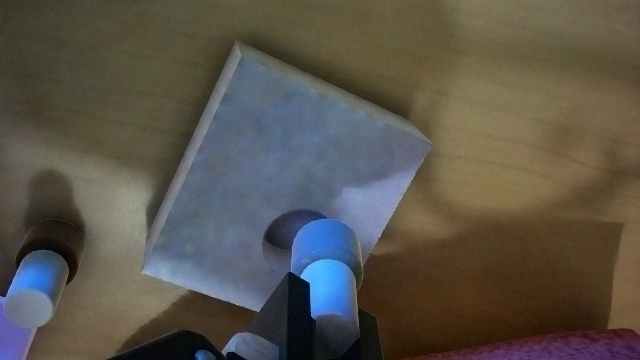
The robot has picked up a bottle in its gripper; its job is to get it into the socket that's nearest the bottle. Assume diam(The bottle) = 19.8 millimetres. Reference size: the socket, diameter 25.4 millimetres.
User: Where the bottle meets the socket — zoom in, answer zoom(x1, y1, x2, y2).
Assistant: zoom(160, 80, 440, 360)
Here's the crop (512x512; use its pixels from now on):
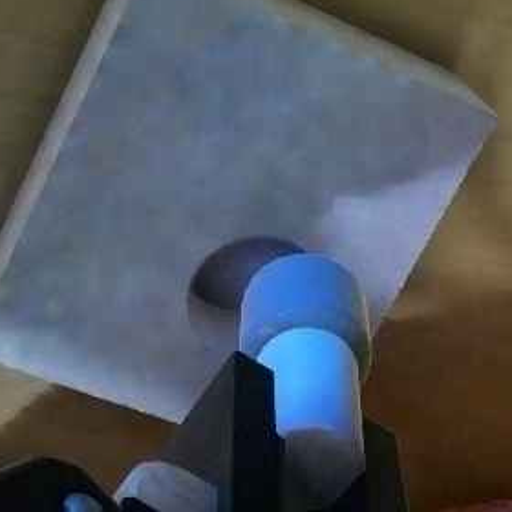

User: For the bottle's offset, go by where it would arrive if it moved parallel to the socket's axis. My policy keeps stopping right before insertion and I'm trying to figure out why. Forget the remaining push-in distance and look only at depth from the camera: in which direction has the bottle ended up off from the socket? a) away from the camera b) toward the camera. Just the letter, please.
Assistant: b

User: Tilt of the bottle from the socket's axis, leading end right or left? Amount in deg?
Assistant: 10 degrees right

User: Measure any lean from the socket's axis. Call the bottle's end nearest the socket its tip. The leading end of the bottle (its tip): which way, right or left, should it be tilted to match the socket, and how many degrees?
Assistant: Left, 10°
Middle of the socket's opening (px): [256, 299]
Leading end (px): [303, 304]
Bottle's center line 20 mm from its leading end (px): [306, 374]
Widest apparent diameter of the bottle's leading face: 124 px
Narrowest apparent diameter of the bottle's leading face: 106 px
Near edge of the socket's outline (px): [235, 239]
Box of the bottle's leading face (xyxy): [241, 250, 365, 357]
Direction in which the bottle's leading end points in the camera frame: [-0.01, -0.42, 0.91]
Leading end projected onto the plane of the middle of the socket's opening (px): [279, 242]
